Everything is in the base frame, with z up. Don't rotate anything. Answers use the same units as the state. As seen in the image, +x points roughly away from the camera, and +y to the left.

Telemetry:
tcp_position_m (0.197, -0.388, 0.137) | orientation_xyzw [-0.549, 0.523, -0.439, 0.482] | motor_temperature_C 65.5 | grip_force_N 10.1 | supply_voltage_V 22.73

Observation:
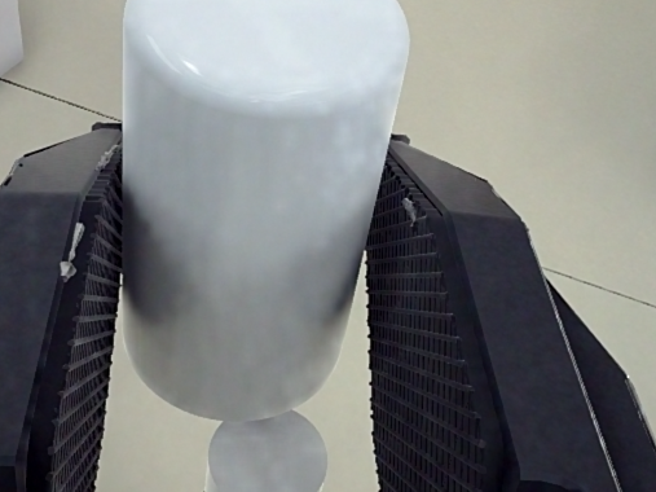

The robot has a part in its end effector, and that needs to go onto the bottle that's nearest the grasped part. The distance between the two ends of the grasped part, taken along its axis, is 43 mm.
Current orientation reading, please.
[-0.549, 0.523, -0.439, 0.482]
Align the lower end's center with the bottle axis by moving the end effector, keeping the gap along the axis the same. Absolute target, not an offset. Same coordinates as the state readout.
(0.192, -0.394, 0.137)
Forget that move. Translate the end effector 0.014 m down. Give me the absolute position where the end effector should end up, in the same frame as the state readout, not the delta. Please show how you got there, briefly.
Now at (0.197, -0.388, 0.137)
Move by (0.000, 0.000, -0.014)
x: 0.197 + 0.000 = 0.197
y: -0.388 + 0.000 = -0.388
z: 0.137 - 0.014 = 0.123
Answer: (0.197, -0.388, 0.123)
